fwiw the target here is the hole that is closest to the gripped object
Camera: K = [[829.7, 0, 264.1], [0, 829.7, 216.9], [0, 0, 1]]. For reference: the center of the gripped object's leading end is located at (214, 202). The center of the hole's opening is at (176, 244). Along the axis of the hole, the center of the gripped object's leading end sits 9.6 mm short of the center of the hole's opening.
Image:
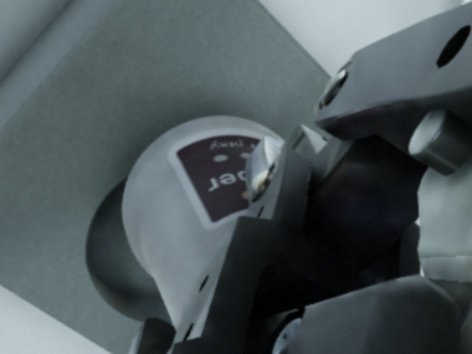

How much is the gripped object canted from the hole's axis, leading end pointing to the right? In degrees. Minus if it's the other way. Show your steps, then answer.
Leading end at (214, 202)
10 mm back along its center line: (223, 220)
If it were straight, that would be at (228, 218)
The difference has a component of 4.2 px to the left
At about 4.09 px/mm, that's 4.2 / 4.09 = 1.0 mm
Its tail end leans asin(1.0 / 10) = 6° that way, so its leading end points to the right
Answer: 6
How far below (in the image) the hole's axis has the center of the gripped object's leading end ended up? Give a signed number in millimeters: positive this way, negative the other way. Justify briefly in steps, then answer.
Leading end at (214, 202), hole at (176, 244)
Gap along the axis ≈ 9.6 mm
Pushed straight in, it lands at (203, 188)
Its miss has a component of 51.7 px toward the top of the picture
Scale that way ≈ 3.54 px/mm
Offset = 51.7 / 3.54 = 14.6 mm
Answer: -14.6
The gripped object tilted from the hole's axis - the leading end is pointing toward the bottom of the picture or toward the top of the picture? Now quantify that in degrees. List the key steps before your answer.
Leading end at (214, 202)
10 mm back along its center line: (223, 220)
If it were straight, that would be at (228, 218)
The difference has a component of 1.7 px toward the bottom of the picture
At about 3.86 px/mm, that's 1.7 / 3.86 = 0.4 mm
Its tail end leans asin(0.4 / 10) = 2° that way, so its leading end points toward the top of the picture
Answer: 2 deg up
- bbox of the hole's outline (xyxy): [85, 158, 261, 323]
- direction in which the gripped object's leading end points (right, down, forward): [-0.26, -0.44, 0.86]
